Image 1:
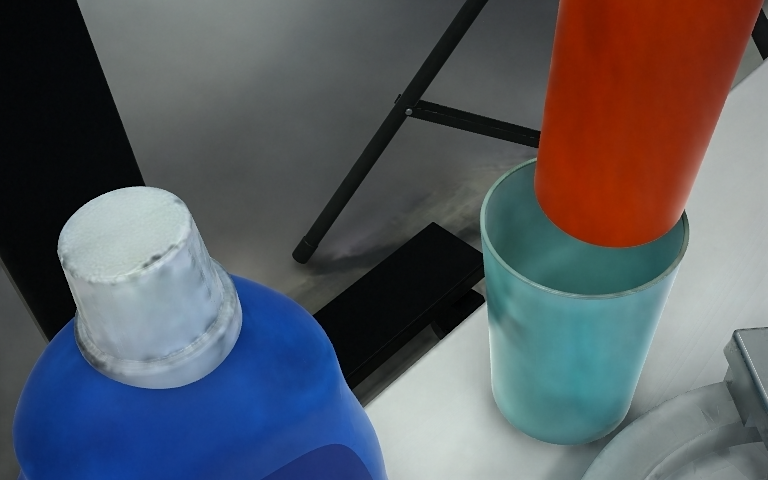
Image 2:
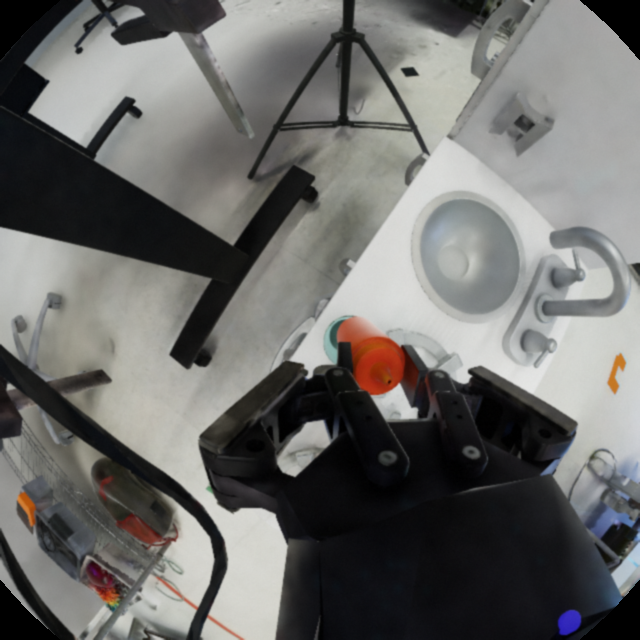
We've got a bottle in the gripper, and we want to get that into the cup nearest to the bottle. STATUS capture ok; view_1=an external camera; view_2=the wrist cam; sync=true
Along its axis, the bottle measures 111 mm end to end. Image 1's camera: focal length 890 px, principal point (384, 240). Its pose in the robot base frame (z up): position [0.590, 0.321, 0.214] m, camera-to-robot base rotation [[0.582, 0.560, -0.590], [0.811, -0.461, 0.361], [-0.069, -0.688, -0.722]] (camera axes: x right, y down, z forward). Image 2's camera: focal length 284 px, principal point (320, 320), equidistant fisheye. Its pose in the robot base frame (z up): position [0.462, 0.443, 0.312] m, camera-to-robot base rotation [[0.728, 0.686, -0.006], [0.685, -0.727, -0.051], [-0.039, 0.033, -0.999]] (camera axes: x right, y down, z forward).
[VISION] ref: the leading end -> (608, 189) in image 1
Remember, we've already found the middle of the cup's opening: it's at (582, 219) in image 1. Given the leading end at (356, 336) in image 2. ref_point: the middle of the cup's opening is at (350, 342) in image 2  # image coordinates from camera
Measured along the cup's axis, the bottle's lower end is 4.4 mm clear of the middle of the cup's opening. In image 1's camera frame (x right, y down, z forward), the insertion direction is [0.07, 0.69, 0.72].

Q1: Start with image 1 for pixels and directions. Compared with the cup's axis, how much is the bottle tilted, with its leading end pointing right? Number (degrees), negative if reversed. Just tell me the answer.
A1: -4
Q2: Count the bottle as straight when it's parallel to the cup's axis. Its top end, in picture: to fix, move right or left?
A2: left
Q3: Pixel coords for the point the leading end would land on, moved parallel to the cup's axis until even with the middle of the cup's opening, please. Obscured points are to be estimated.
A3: (606, 203)
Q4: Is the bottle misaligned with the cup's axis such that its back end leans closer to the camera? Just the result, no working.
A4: Yes
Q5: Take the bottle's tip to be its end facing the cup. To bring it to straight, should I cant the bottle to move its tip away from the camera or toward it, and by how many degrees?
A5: Tip toward the camera, 7°
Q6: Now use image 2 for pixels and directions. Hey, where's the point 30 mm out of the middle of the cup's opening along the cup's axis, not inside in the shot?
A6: (352, 346)
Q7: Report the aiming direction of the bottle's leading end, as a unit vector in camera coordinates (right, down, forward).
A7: [-0.02, -0.16, 0.99]
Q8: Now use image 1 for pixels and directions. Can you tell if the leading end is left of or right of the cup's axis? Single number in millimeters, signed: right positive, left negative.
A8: 4.7
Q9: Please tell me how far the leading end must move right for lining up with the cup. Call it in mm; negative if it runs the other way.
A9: -4.7
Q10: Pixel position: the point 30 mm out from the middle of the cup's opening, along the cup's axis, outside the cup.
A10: (596, 115)
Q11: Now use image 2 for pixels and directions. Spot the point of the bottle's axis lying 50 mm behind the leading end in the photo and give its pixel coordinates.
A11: (366, 351)
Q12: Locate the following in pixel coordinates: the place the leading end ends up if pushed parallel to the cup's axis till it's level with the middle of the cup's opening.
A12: (356, 335)
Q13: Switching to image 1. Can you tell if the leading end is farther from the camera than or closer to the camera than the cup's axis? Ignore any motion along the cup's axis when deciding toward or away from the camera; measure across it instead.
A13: Farther
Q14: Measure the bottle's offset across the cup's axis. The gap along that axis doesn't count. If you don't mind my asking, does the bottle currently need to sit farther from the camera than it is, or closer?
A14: closer
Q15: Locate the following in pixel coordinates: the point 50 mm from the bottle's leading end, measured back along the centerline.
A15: (653, 16)
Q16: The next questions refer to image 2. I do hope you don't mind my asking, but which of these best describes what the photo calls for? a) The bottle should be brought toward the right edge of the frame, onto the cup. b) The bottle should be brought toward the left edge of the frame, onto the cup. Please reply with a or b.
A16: b
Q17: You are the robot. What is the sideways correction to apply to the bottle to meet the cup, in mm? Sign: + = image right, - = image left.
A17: -5.1 mm
